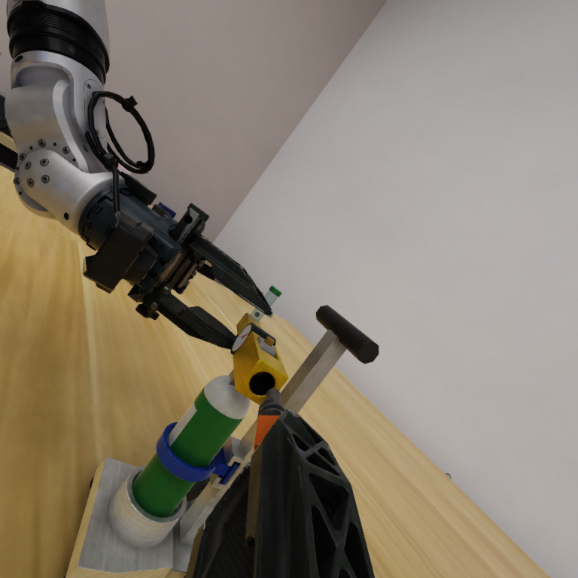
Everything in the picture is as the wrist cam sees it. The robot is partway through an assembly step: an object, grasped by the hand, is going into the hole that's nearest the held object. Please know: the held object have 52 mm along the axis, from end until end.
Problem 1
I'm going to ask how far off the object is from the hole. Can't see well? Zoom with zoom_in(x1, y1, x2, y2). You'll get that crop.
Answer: zoom_in(210, 340, 310, 440)
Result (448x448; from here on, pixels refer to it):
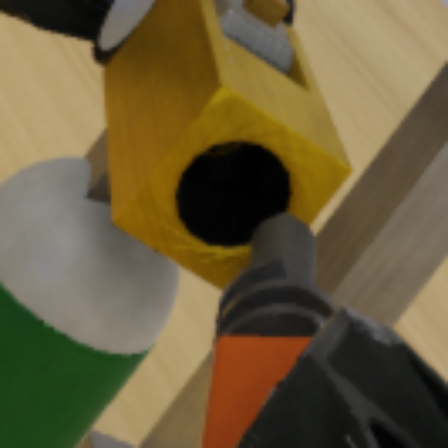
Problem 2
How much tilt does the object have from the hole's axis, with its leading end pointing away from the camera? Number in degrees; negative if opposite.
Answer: -1.4
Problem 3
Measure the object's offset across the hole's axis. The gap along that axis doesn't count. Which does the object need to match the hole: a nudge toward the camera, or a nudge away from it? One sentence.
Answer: It needs a nudge toward the camera.
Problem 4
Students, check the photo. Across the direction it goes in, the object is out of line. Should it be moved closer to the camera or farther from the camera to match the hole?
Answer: Closer
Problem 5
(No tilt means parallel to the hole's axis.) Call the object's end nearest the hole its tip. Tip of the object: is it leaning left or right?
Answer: Right.
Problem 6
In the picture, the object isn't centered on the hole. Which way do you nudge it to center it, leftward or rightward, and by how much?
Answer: Leftward, 5 mm
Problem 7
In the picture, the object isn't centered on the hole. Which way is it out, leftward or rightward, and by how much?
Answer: Rightward, 5 mm
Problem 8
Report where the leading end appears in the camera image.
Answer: (285,221)
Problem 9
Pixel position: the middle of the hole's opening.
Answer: (235,196)
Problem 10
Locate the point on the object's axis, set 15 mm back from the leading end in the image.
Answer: (278,307)
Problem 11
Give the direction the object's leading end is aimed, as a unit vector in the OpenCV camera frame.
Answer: [0.00, -0.27, 0.96]
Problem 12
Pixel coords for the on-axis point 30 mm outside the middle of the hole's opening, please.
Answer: (268,356)
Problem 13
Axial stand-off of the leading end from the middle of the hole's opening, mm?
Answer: 4 mm
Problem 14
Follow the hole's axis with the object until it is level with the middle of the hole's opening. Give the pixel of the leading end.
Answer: (280,204)
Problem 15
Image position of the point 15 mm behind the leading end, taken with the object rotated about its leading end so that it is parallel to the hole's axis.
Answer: (305,297)
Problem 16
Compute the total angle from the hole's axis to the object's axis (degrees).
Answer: 10.9
